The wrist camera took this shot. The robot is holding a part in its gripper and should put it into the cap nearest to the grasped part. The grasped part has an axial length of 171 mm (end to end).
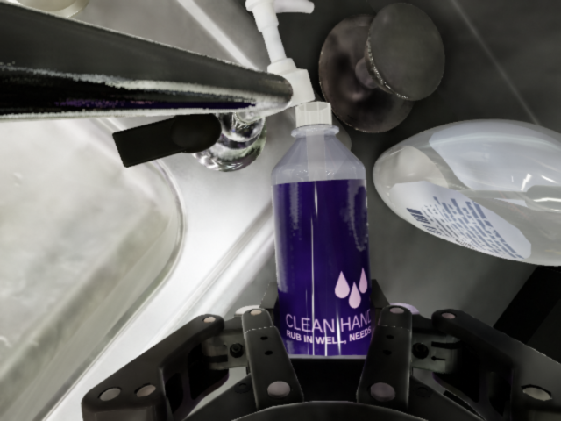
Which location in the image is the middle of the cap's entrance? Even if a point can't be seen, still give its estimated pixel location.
[291, 107]
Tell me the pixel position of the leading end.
[313, 107]
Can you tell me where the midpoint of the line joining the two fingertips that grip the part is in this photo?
[323, 296]
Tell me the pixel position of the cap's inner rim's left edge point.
[272, 113]
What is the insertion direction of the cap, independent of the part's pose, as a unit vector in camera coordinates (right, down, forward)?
[-0.29, -0.92, -0.26]
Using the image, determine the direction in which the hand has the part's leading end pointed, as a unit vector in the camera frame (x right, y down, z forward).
[-0.06, -1.00, -0.03]
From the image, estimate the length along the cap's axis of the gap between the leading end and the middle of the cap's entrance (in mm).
3 mm
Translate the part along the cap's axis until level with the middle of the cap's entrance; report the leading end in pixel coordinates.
[311, 100]
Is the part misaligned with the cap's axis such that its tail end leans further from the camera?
no
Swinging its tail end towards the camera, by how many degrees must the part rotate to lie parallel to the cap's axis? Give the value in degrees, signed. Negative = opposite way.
-15
